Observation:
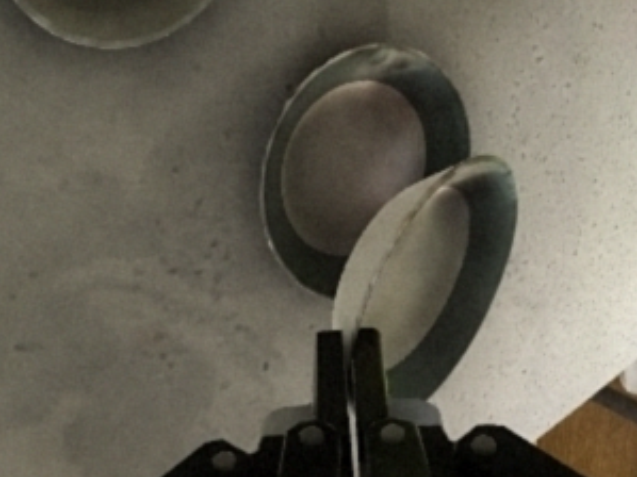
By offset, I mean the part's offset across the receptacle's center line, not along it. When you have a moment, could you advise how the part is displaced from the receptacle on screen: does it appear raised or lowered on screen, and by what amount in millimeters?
Lowered, 27.2 mm
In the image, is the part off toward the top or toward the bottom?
Bottom
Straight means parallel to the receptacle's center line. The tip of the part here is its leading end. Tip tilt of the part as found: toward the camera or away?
As found, the tip is tilted 18° toward the camera.
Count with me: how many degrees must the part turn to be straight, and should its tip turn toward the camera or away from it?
18 degrees, away from the camera.
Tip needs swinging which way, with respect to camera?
Away from the camera.
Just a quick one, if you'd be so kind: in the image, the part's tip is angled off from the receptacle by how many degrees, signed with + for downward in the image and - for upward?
-2°
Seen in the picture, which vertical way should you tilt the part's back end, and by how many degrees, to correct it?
Up, 2°
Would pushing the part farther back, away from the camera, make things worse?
No
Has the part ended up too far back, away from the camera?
No
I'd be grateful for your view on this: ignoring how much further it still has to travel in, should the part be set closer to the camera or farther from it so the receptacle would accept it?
farther
